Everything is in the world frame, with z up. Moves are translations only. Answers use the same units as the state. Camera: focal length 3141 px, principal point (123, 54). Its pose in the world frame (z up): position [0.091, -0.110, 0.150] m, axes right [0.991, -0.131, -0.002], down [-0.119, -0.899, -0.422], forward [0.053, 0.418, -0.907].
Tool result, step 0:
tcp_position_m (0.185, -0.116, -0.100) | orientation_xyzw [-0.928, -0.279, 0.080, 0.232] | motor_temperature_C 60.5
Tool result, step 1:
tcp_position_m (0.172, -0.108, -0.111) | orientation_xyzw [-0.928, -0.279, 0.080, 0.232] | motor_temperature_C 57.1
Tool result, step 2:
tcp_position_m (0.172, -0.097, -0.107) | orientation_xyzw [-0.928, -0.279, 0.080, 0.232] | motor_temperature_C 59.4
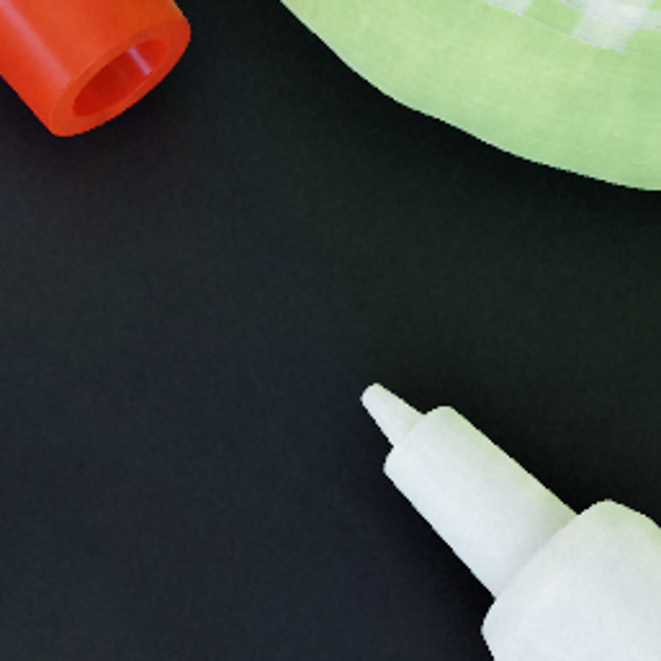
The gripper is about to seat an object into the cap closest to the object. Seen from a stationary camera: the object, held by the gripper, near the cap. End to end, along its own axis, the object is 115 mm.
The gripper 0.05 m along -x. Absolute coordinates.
(0.122, -0.097, -0.107)
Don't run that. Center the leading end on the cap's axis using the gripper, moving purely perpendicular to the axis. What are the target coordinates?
(0.172, -0.097, -0.106)
